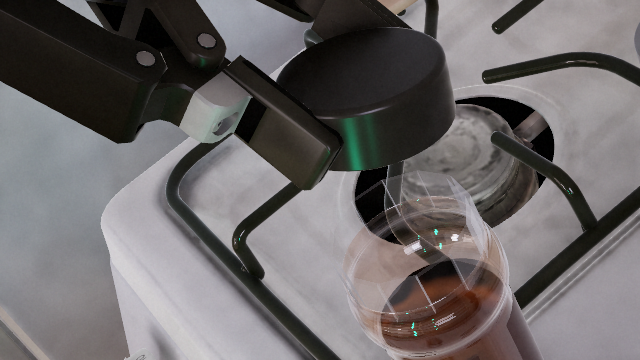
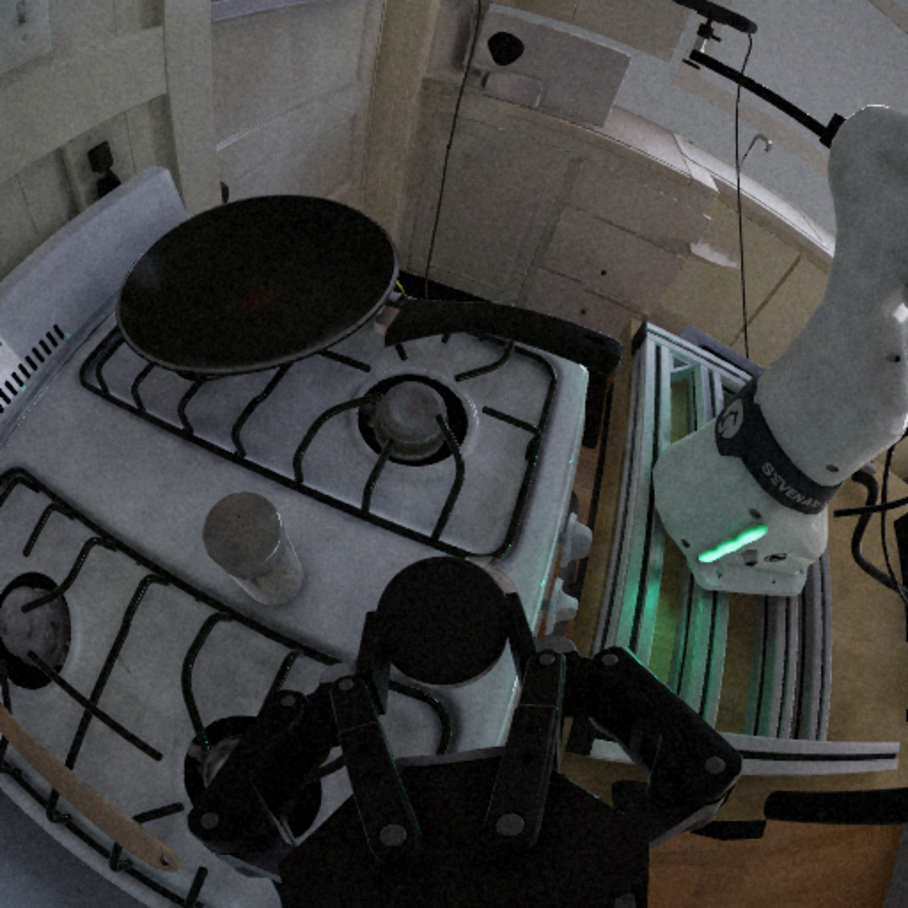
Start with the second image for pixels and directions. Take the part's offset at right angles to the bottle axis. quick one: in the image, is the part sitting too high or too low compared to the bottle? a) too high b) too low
b
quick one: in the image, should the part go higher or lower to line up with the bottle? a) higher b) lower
a
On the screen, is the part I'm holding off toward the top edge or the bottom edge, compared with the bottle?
bottom
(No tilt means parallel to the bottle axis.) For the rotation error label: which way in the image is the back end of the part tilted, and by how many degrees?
Left, 13°
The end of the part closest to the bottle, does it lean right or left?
It leans right.
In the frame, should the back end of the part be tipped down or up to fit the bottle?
down
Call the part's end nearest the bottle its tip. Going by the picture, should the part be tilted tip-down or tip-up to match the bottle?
tip-up
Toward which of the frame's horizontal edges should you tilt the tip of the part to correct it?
Toward the top edge
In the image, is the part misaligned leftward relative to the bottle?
Yes
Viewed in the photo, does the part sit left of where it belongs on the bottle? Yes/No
Yes
